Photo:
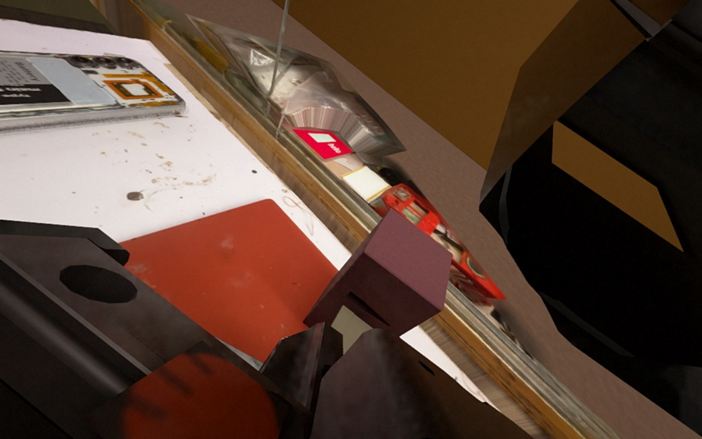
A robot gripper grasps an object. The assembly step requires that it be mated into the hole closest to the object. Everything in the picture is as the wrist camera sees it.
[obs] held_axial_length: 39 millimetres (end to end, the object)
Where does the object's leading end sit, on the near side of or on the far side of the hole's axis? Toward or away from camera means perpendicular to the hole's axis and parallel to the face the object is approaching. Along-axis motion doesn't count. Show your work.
Leading end at (359, 318), hole at (368, 309)
Gap along the axis ≈ 1.5 mm
Pushed straight in, it lands at (360, 315)
Its miss has a component of 9.1 px to the far side
Scale that way ≈ 1.33 px/mm
Offset = 9.1 / 1.33 = 6.8 mm
Final answer: Far side

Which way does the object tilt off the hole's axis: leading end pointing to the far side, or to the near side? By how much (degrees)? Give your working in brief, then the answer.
If it were straight, the object would be seen about 56° from end-on
It's seen about 55° from end-on
Its tail end leans 56 - 55 = 1° to the near side, so its leading end points to the far side
Final answer: 1 degree to the far side

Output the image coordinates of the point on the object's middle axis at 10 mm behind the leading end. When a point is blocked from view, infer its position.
(350, 336)

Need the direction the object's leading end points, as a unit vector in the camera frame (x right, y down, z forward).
[0.40, -0.48, 0.79]

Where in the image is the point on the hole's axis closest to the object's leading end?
(367, 312)
